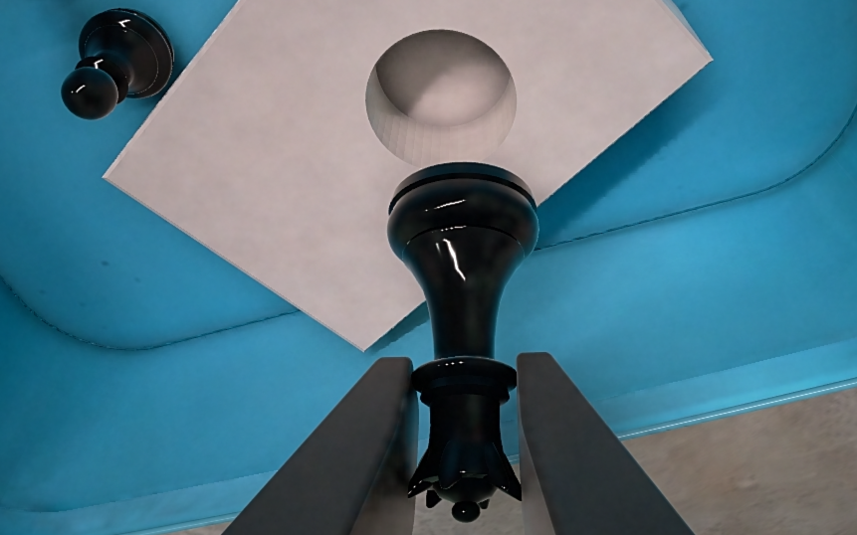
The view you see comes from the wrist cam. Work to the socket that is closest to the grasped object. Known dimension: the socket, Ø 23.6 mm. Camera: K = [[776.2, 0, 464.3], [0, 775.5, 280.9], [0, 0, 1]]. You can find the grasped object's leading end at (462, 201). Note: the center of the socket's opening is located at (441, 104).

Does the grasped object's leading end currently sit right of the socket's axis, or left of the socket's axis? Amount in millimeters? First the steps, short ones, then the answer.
Leading end at (462, 201), socket at (441, 104)
Gap along the axis ≈ 24.6 mm
Pushed straight in, it lands at (463, 120)
Its miss has a component of 22.3 px right
Scale that way ≈ 6.36 px/mm
Offset = 22.3 / 6.36 = 3.5 mm
Answer: Right, 3.5 mm

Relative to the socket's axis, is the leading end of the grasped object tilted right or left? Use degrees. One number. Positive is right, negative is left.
-2

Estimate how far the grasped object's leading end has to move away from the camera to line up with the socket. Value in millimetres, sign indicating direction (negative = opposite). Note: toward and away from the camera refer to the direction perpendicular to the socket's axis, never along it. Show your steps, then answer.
Leading end at (462, 201), socket at (441, 104)
Gap along the axis ≈ 24.6 mm
Pushed straight in, it lands at (463, 120)
Its miss has a component of 15.5 px away from the camera
Scale that way ≈ 5.91 px/mm
Offset = 15.5 / 5.91 = 2.6 mm
Answer: -2.6

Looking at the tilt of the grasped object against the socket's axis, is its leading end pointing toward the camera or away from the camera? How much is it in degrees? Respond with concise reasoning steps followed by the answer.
If it were straight, the grasped object would be seen about 31° from end-on
It's seen about 58° from end-on
Its rear end leans 58 - 31 = 27° away from the camera, so its leading end points toward the camera
Answer: Toward, 27 degrees

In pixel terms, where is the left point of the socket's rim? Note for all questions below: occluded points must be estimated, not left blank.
(365, 101)

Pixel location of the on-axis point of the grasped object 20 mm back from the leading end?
(464, 341)

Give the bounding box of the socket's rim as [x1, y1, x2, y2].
[365, 29, 516, 170]

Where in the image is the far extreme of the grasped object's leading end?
(459, 237)

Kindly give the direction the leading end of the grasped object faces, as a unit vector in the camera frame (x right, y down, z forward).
[-0.01, -0.90, 0.44]

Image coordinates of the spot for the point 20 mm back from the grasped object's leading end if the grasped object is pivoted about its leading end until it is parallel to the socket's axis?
(462, 293)

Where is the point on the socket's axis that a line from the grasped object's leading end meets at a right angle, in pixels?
(436, 183)

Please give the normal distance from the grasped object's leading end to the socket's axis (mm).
4.4 mm
